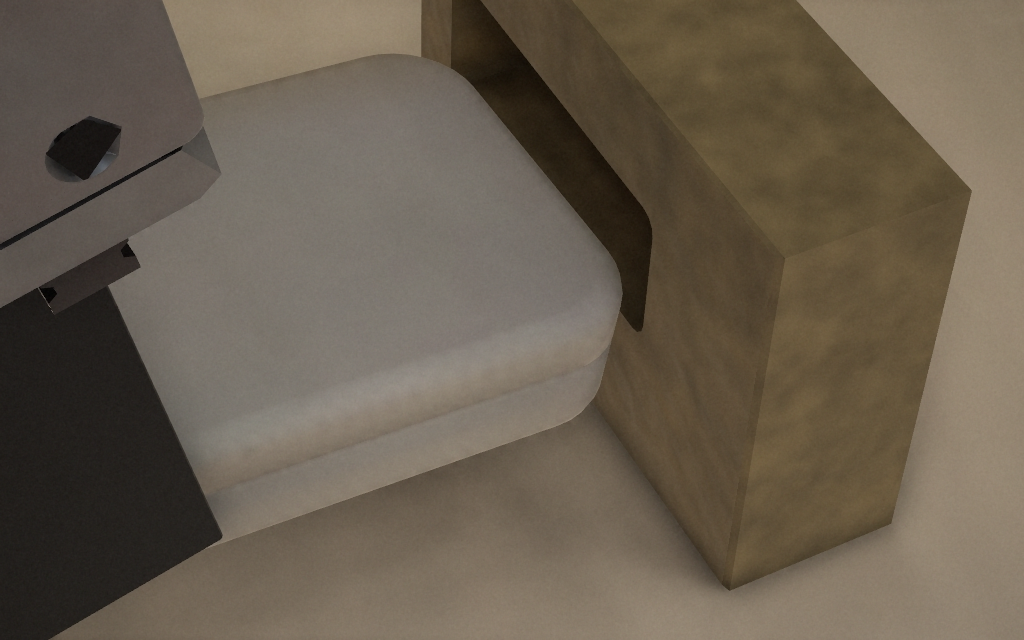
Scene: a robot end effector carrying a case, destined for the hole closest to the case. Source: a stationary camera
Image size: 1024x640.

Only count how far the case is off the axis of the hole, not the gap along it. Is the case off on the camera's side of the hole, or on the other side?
the camera's side
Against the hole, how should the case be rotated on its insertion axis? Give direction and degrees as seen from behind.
Anticlockwise 2°
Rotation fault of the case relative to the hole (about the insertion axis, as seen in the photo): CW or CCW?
CW
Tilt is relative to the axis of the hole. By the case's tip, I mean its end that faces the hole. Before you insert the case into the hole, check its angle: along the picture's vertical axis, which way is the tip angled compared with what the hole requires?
Down
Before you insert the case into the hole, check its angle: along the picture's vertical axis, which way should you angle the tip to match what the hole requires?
Up
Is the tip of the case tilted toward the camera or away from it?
away
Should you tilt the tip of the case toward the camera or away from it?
toward
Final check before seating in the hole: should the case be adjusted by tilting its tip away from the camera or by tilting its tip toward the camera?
It should be adjusted by tilting its tip 7° toward the camera.
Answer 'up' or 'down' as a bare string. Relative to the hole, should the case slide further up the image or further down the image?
up
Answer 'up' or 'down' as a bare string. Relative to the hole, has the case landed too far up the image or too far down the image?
down
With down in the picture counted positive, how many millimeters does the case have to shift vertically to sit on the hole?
-8.0 mm
